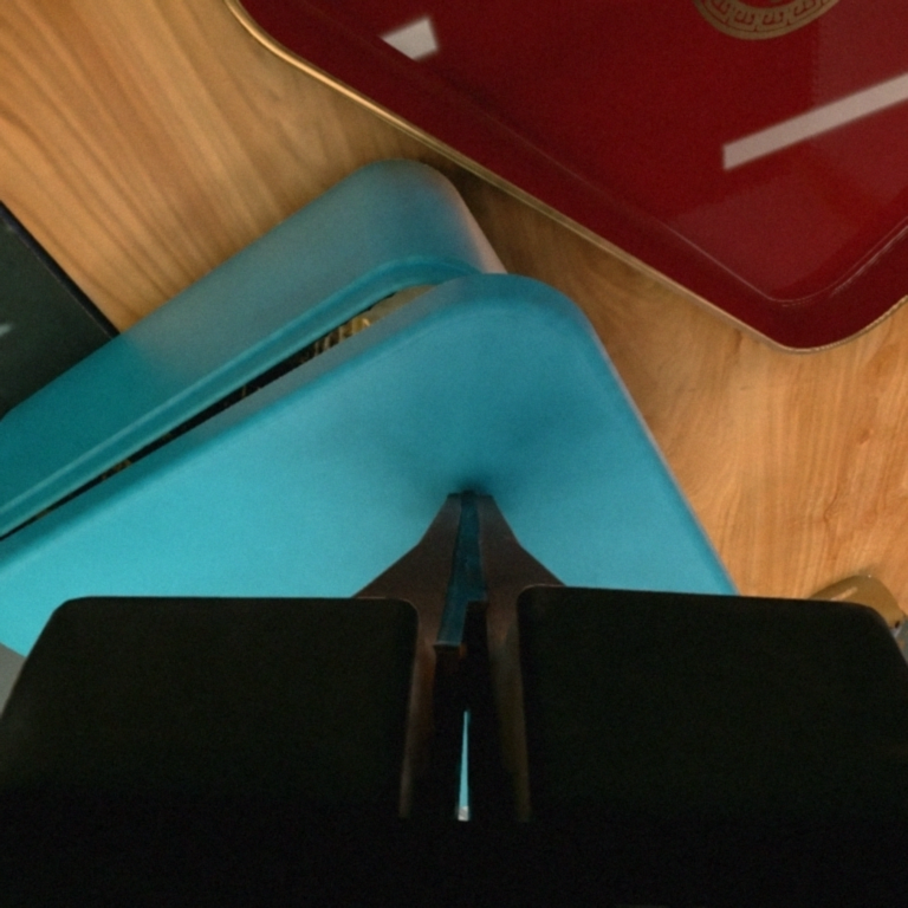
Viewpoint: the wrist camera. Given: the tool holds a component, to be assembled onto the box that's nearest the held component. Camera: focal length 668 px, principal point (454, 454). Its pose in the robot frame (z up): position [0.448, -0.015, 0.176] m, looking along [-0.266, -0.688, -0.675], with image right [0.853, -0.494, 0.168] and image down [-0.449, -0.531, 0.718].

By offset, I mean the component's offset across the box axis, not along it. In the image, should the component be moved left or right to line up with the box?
Left

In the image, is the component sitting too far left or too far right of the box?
Right

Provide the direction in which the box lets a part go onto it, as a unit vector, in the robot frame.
[0.00, 0.00, -1.00]

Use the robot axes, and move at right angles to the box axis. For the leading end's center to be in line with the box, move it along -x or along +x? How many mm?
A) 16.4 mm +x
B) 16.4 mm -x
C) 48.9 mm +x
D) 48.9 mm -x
B

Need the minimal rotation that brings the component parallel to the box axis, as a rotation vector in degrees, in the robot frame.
[11, 5, 0]

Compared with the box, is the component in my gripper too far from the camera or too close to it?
It's too close to the camera.

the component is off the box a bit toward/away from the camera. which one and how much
toward, 7.9 mm

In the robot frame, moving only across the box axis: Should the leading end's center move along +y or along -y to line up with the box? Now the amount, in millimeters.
+y, 0.7 mm

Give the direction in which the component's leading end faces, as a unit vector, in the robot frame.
[0.09, -0.18, -0.98]

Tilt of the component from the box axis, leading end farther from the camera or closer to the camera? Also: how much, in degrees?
farther, 7°

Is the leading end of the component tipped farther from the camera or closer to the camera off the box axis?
farther

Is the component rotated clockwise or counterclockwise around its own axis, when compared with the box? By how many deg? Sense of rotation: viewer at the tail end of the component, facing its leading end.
counterclockwise, 1°

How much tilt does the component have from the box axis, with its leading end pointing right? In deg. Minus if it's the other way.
10

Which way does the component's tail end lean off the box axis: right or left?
left

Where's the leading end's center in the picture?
(410, 632)

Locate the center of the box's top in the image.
(359, 583)

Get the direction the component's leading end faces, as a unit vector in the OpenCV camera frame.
[0.00, -0.64, 0.76]

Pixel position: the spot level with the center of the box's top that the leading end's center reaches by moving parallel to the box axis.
(400, 565)
